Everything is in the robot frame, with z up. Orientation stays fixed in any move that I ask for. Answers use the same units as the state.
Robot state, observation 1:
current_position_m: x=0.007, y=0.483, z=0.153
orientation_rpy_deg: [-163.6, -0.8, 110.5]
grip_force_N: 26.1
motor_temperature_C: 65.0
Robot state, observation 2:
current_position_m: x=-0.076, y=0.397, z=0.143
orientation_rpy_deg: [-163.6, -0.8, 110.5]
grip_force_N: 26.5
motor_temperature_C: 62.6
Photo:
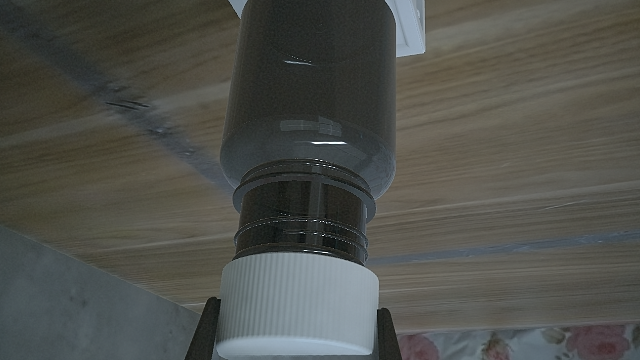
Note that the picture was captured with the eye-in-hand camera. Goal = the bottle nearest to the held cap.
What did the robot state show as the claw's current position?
x=-0.076, y=0.397, z=0.143
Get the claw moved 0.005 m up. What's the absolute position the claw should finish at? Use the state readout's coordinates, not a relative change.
x=-0.076, y=0.397, z=0.148
